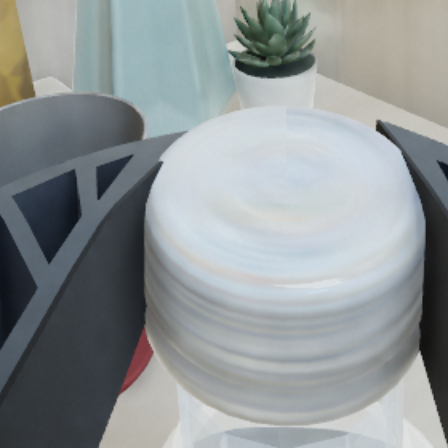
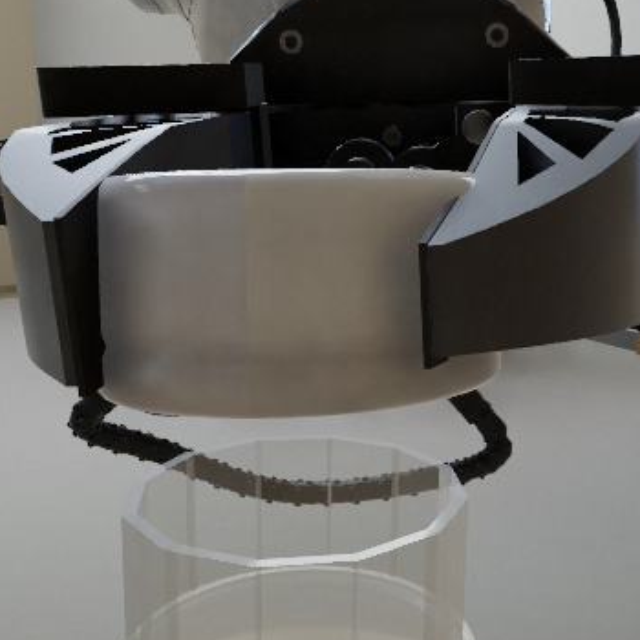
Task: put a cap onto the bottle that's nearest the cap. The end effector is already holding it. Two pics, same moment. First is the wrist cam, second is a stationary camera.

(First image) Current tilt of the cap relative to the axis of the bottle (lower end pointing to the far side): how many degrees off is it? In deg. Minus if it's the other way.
+5
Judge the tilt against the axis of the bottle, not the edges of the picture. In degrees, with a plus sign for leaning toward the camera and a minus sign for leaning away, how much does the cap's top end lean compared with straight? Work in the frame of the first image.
+5°
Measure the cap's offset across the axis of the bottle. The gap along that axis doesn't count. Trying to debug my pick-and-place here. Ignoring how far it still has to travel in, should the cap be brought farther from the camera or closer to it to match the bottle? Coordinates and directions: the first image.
Farther
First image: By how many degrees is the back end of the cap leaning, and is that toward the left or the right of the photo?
3°, toward the right.
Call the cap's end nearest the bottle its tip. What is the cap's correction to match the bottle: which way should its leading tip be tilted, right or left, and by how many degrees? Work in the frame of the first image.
Right, 3 degrees
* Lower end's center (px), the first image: (283, 295)
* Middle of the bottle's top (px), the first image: (286, 350)
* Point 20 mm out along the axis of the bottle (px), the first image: (281, 238)
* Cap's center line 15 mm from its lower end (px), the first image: (284, 211)
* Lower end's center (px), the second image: (304, 374)
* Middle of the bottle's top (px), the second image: (300, 488)
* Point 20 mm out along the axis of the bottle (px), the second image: (301, 301)
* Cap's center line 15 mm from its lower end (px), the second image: (299, 231)
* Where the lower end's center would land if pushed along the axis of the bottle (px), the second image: (304, 481)
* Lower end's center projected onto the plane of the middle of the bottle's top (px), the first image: (286, 360)
